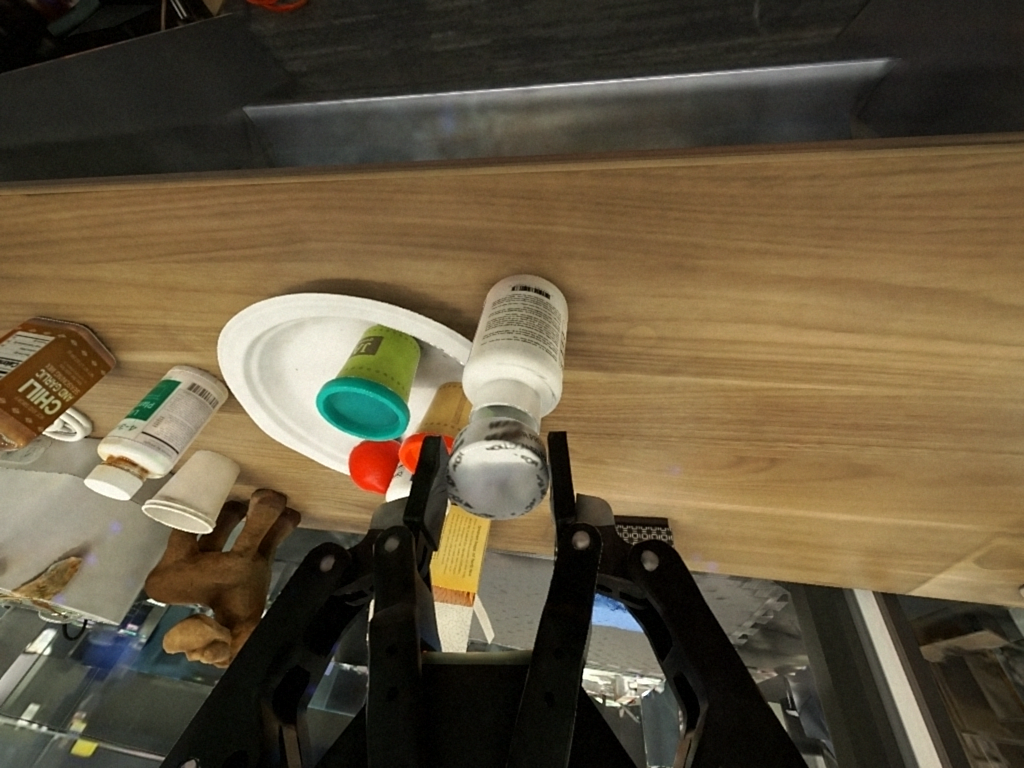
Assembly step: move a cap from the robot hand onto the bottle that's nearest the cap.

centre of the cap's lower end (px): (499, 453)
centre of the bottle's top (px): (504, 425)
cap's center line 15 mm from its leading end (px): (496, 479)
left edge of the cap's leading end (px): (452, 446)
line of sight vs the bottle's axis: 55°
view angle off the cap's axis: 40°
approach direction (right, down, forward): [0.14, -0.74, 0.66]
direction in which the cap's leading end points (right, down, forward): [0.03, -0.50, 0.87]
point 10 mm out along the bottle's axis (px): (500, 445)
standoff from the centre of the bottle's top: 13.4 mm
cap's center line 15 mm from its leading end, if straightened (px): (492, 486)
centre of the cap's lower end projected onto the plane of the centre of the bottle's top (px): (504, 426)
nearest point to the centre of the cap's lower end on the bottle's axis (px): (499, 452)
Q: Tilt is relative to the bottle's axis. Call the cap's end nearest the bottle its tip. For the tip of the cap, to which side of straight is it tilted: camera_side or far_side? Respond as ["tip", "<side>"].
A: ["tip", "far_side"]
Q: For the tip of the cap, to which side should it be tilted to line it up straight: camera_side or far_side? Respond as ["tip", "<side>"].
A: ["tip", "camera_side"]
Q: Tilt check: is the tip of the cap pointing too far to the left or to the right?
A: left
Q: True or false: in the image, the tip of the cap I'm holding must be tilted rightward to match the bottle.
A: True
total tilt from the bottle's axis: 20°
